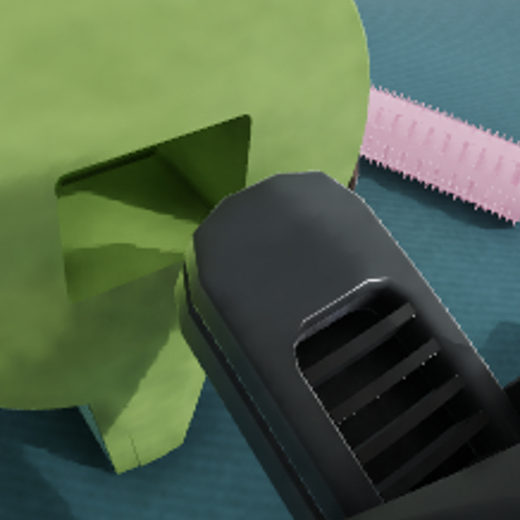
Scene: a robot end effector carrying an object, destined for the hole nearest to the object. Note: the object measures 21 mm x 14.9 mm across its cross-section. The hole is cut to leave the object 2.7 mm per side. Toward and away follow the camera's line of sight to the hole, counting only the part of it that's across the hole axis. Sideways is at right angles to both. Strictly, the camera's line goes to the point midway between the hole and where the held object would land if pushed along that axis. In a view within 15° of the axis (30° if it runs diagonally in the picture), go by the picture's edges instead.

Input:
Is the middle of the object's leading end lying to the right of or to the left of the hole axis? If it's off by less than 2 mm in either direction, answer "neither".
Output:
Right
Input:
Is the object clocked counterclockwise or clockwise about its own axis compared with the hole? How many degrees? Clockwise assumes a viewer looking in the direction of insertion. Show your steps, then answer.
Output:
Across its leading end, its midline runs from [183, 244] to [284, 195]
Matched to the hole, that would run from [184, 242] to [283, 198]
So it's rolled about 4° counterclockwise
So: Counterclockwise, 4°
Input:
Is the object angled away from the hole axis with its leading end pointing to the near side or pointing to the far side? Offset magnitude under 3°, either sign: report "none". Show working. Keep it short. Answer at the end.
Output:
If it were straight, the object would be seen about 54° from end-on
It's seen about 70° from end-on
Its tail end leans 70 - 54 = 16° to the far side, so its leading end points to the near side
So: Near side
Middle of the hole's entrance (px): [160, 211]
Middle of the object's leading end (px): [236, 219]
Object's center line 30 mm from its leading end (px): [388, 444]
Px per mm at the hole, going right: 8.2
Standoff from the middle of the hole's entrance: 9.1 mm
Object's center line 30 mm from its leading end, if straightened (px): [424, 406]
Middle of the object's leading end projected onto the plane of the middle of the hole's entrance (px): [192, 177]
